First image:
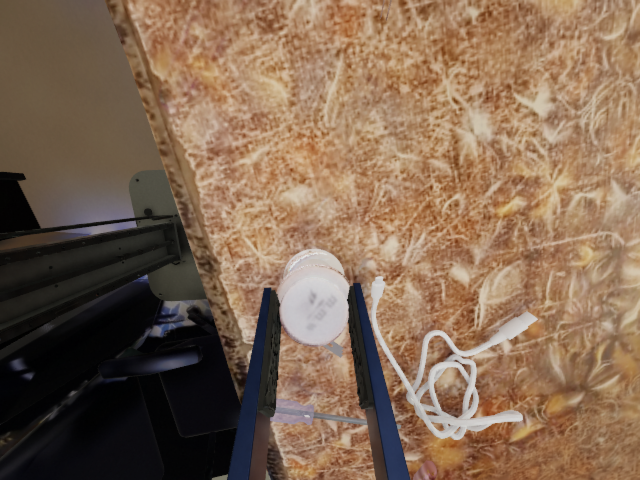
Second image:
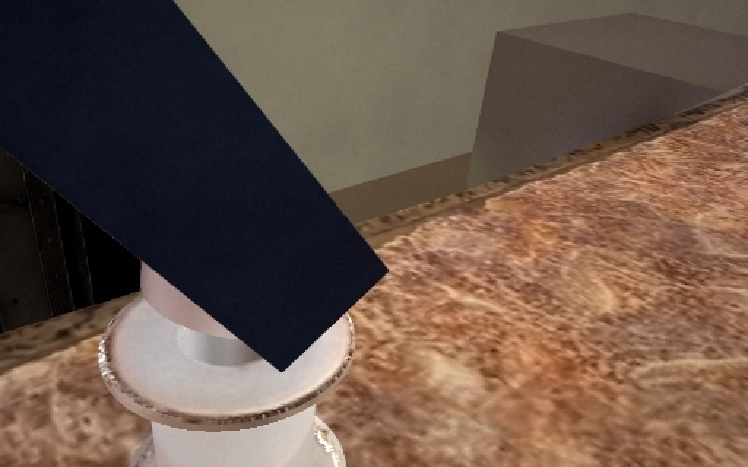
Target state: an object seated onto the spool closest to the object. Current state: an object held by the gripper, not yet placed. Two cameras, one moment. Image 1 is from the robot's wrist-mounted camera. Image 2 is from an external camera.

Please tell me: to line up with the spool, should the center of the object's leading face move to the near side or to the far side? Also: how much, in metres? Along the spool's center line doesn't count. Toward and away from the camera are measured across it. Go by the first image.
Far side, 0.003 m
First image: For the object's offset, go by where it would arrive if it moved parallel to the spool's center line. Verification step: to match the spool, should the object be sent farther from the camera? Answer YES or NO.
YES
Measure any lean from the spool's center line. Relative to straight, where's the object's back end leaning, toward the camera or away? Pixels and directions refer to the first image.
It's leaning toward the camera.
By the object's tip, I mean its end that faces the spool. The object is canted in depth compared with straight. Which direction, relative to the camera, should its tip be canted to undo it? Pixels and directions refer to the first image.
Toward the camera
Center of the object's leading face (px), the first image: [314, 306]
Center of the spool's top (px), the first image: [315, 302]
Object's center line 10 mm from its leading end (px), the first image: [314, 312]
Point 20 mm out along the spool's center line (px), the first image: [316, 319]
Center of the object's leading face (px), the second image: [240, 288]
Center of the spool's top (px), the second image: [231, 333]
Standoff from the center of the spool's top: 0.010 m
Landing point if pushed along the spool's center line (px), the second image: [241, 328]
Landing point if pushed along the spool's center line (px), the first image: [314, 299]
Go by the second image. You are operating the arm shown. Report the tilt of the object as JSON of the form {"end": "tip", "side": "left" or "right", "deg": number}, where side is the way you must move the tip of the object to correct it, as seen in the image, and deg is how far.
{"end": "tip", "side": "right", "deg": 9}
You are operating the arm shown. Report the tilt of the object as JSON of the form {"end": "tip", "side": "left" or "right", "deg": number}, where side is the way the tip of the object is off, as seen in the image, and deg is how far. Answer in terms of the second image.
{"end": "tip", "side": "left", "deg": 9}
